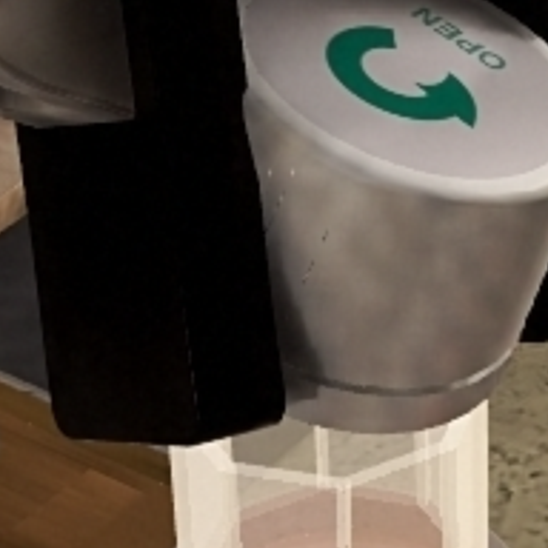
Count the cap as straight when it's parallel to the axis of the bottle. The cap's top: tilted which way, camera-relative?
Toward the camera.
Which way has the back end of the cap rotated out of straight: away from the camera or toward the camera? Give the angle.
Toward the camera, 7°
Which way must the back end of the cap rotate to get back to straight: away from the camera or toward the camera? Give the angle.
Away from the camera, 7°
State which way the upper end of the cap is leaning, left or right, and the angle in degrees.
Right, 18 degrees
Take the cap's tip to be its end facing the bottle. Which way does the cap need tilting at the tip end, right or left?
Right
